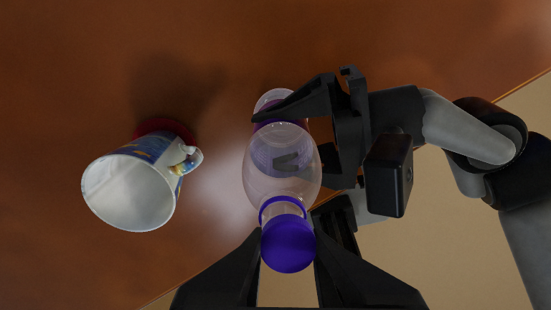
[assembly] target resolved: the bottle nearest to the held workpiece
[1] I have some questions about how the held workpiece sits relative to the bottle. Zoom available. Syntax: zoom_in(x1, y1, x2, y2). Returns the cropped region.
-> zoom_in(230, 170, 330, 270)
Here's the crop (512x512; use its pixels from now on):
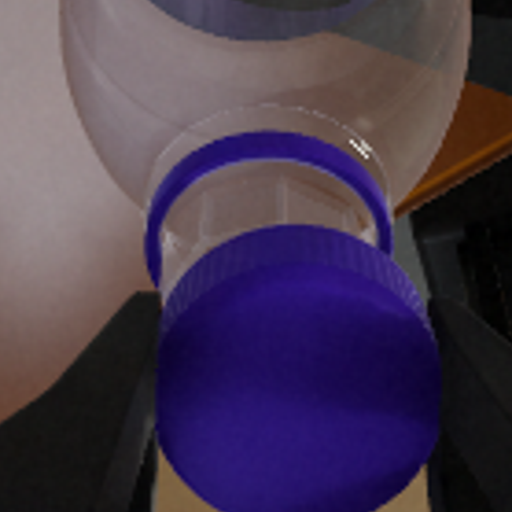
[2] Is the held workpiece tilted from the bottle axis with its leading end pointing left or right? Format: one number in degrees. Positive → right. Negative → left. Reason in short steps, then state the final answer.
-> Leading end at [293, 349]
10 mm back along its center line: [297, 401]
If it were straight, that would be at [296, 418]
The difference has a component of 1.6 px right
At about 9.93 px/mm, that's 1.6 / 9.93 = 0.2 mm
Its rear end leans asin(0.2 / 10) = 1° that way, so its leading end points left
Answer: -1
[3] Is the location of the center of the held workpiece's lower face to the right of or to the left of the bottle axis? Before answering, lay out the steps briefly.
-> Leading end at [293, 349], bottle at [269, 308]
Gap along the axis ≈ 6.6 mm
Pushed straight on, it lands at [292, 307]
Its miss has a component of 22.8 px right
Scale that way ≈ 9.0 px/mm
Offset = 22.8 / 9.0 = 2.5 mm
Answer: right
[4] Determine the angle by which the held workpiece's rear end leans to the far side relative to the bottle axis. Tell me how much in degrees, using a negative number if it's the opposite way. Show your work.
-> Leading end at [293, 349]
10 mm back along its center line: [297, 401]
If it were straight, that would be at [296, 418]
The difference has a component of 15.0 px to the near side
At about 7.45 px/mm, that's 15.0 / 7.45 = 2.0 mm
Its rear end leans asin(2.0 / 10) = 12° that way, so its leading end points to the far side
Answer: -12
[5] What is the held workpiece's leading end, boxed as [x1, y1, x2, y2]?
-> [156, 223, 431, 469]
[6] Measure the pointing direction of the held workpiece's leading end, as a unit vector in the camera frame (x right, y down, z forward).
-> [0.00, -0.25, 0.97]
